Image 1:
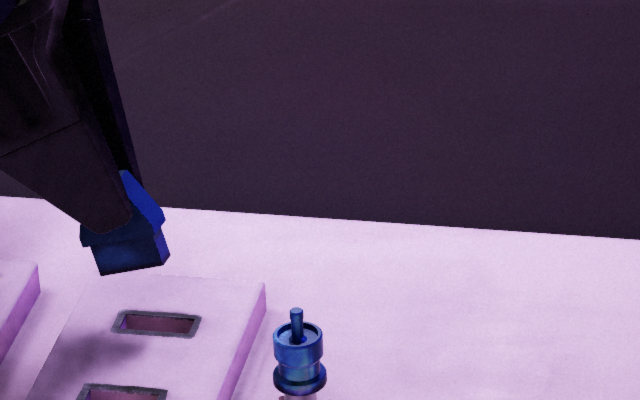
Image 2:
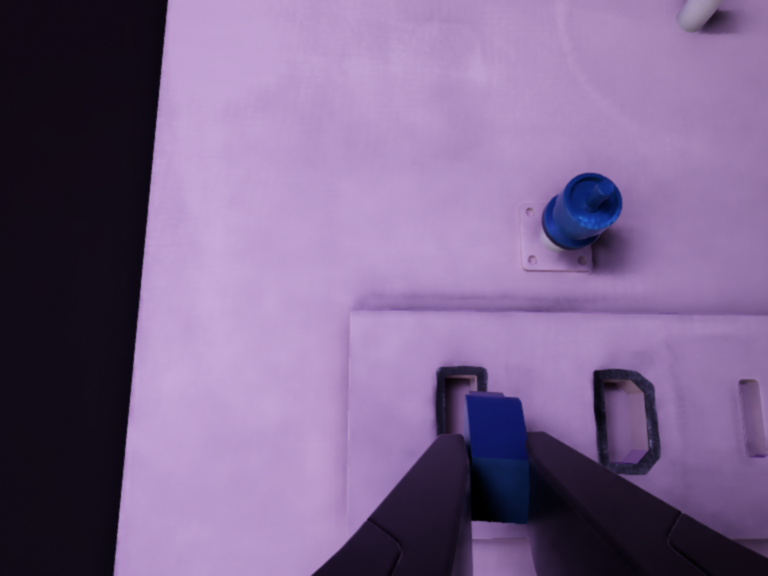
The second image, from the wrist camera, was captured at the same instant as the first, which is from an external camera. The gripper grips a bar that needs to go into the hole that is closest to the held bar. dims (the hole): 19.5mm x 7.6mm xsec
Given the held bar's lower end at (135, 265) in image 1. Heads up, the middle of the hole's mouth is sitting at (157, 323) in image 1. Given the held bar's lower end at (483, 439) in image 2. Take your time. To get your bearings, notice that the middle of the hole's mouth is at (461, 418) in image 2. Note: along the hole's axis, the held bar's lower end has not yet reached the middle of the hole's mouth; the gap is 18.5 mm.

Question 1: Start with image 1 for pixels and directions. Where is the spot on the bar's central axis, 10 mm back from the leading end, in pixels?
(123, 232)
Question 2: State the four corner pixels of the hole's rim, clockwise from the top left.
(125, 313), (195, 318), (188, 334), (118, 328)
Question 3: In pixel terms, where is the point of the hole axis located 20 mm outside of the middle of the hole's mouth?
(151, 260)
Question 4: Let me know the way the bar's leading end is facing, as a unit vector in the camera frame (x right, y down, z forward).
[0.29, 0.89, 0.34]
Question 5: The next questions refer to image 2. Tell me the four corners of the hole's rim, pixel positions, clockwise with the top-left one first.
(444, 374), (477, 374), (480, 464), (445, 464)
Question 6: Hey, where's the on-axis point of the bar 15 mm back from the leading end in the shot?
(491, 466)
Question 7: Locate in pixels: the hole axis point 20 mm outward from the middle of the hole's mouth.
(479, 416)
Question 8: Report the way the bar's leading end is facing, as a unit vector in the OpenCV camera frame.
[0.06, -0.06, 1.00]
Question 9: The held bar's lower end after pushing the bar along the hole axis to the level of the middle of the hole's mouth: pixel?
(466, 438)
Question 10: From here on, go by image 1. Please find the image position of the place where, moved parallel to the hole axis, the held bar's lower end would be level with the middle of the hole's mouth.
(141, 324)
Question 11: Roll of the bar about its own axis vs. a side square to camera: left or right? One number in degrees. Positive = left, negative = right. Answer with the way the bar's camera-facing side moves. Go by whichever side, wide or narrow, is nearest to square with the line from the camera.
27
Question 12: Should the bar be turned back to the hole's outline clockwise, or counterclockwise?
counterclockwise
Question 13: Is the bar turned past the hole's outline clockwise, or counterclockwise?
clockwise
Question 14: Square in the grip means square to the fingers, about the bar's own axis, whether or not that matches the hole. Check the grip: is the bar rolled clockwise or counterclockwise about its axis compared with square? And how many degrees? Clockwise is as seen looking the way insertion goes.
6° clockwise
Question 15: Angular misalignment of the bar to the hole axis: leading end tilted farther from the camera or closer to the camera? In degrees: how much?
11° closer
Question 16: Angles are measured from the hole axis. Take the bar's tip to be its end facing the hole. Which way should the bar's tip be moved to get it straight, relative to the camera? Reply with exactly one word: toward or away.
away
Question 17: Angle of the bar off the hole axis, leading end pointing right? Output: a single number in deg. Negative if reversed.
14
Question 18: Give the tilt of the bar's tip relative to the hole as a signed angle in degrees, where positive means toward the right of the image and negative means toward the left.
+14°
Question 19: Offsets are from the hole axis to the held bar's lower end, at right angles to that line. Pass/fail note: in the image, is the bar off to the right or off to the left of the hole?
Off to the left
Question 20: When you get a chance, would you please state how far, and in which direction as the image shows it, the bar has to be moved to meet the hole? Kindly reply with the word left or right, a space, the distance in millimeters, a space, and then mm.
right 4 mm
